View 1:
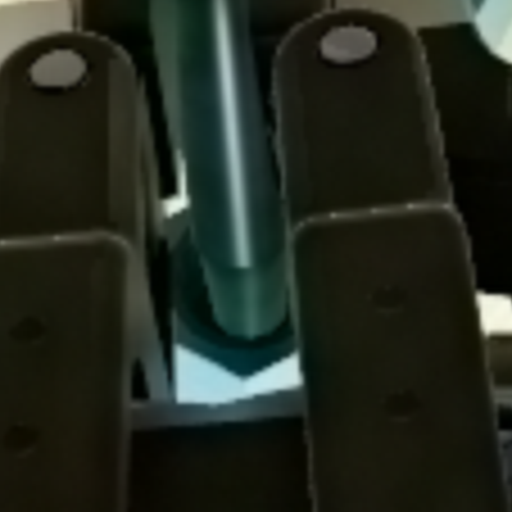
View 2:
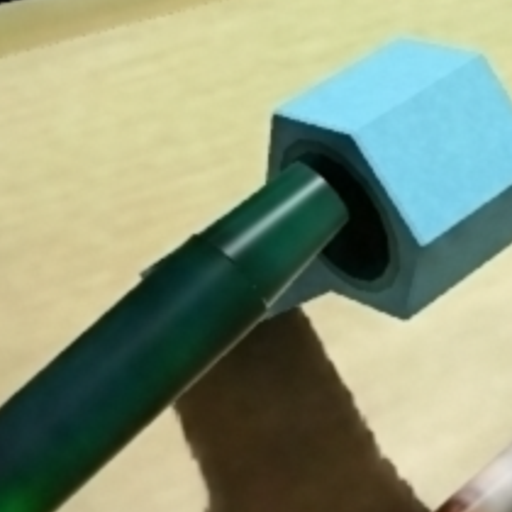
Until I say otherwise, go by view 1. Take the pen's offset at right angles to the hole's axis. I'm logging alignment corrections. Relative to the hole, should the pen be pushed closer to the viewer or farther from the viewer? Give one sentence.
It should be pushed farther from the viewer.

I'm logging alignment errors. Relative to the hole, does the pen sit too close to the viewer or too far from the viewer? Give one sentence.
It sits too close to the viewer.

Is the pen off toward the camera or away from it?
toward

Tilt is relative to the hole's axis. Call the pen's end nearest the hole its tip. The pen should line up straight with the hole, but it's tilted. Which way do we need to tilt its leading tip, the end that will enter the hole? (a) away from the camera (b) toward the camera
a

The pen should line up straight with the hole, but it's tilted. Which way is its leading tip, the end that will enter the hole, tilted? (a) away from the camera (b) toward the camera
b

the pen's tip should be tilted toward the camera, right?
no
